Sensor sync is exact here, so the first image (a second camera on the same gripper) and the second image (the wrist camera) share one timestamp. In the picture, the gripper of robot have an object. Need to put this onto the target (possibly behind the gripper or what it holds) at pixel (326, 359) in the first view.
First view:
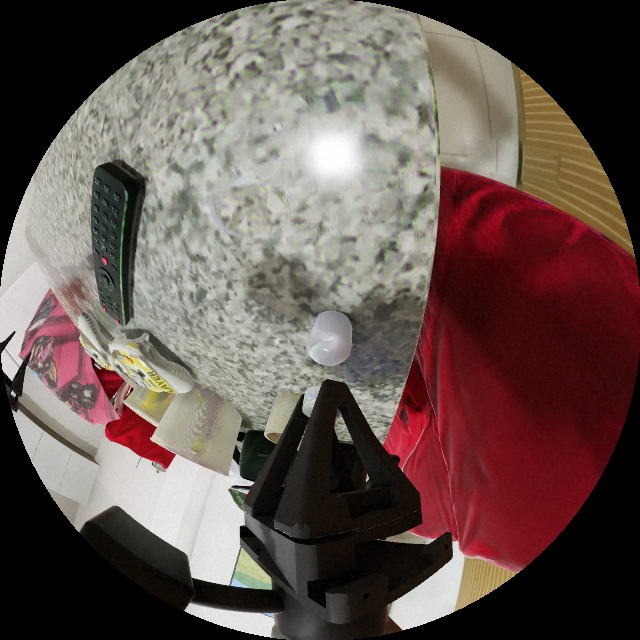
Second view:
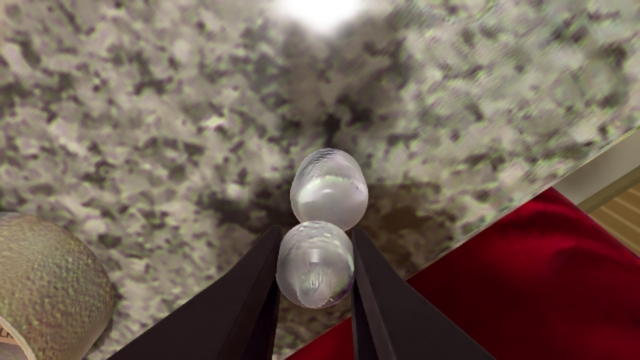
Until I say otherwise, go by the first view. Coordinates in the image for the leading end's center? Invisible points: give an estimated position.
(324, 394)

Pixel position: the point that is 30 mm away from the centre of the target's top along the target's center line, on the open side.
(317, 402)

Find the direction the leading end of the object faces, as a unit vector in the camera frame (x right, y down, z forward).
[0.15, -0.69, 0.71]

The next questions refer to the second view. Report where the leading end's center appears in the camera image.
(316, 252)

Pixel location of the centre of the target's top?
(328, 207)

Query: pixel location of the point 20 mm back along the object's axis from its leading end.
(313, 294)

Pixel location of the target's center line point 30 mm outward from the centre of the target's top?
(327, 252)

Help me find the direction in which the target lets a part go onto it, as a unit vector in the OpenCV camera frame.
[0.03, -0.35, 0.94]

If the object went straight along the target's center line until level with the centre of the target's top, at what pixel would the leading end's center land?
(318, 220)

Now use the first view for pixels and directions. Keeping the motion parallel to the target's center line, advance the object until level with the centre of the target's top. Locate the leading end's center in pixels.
(329, 364)

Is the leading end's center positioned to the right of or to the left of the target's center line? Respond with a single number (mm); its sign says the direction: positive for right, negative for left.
3.0

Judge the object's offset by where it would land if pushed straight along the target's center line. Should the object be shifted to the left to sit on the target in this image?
Yes

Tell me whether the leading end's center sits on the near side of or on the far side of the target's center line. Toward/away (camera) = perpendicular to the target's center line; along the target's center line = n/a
far side
